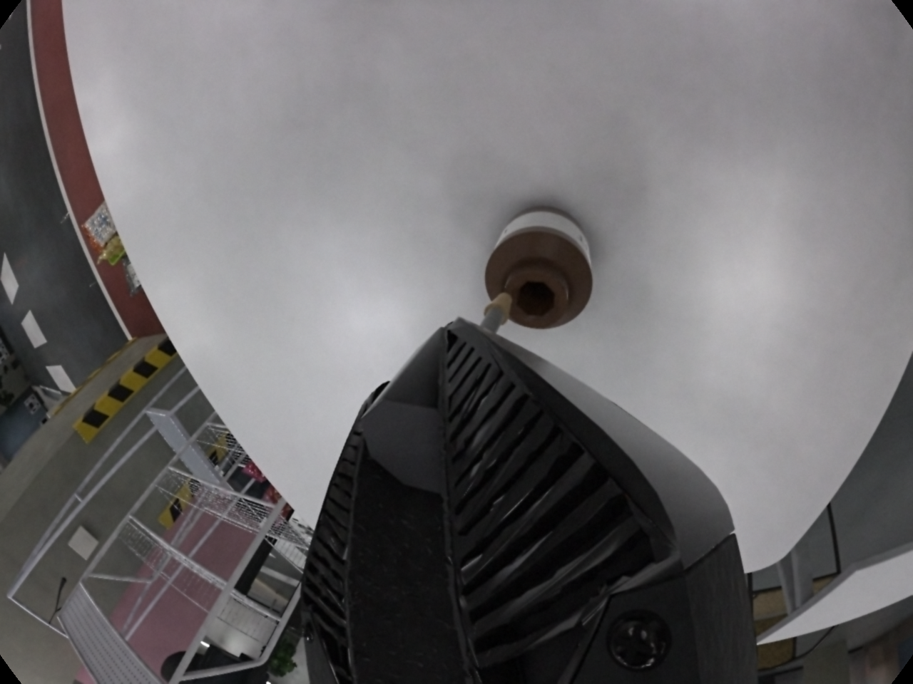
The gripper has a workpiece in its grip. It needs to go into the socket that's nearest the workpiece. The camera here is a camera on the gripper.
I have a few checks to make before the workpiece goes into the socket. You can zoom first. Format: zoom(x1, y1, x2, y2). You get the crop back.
zoom(410, 210, 590, 390)
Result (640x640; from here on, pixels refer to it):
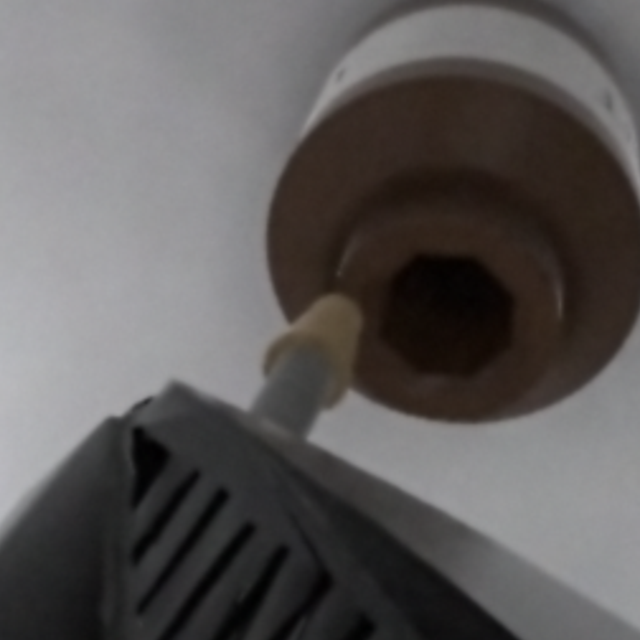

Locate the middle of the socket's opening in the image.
(444, 324)

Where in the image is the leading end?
(340, 311)

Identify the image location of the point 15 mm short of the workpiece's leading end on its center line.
(300, 382)

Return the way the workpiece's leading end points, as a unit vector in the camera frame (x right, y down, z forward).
[0.33, -0.48, 0.81]

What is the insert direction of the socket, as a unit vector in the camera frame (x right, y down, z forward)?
[0.26, -0.56, 0.78]

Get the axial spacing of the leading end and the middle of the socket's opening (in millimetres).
6

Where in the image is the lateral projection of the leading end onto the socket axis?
(438, 354)

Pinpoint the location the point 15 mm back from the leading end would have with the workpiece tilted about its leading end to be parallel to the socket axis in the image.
(312, 397)

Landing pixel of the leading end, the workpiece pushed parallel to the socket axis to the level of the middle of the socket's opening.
(350, 282)

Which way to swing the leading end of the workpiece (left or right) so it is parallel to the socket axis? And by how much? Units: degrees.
4° left

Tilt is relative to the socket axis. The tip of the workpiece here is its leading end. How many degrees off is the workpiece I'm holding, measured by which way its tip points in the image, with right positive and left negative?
4°

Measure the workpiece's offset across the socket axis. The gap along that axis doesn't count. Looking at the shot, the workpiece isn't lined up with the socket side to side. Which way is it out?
Left

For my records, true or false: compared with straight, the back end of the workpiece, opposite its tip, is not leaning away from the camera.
True

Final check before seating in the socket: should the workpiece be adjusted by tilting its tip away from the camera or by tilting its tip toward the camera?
It should be adjusted by tilting its tip 4° toward the camera.

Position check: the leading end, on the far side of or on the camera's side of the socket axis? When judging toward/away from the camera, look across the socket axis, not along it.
camera's side
